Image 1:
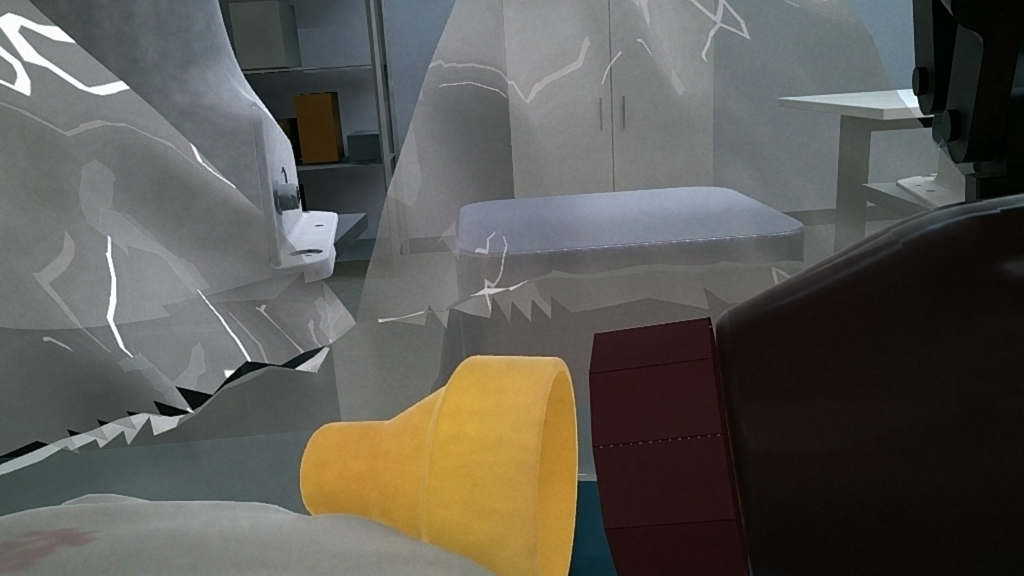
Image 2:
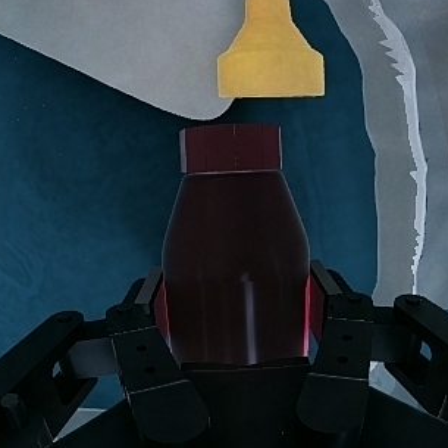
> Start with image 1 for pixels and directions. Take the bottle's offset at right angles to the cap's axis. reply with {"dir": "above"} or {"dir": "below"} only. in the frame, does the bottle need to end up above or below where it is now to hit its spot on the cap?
{"dir": "below"}
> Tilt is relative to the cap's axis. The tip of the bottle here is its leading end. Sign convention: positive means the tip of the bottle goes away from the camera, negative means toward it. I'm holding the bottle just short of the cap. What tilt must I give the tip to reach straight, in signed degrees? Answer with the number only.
-4
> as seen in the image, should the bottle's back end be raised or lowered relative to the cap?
it should be lowered.
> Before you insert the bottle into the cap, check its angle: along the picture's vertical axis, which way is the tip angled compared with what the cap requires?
Down
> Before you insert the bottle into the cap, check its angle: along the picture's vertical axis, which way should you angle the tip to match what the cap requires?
Up
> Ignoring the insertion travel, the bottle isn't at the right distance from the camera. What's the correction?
Move it farther from the camera.
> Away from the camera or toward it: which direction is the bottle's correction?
Away from the camera.
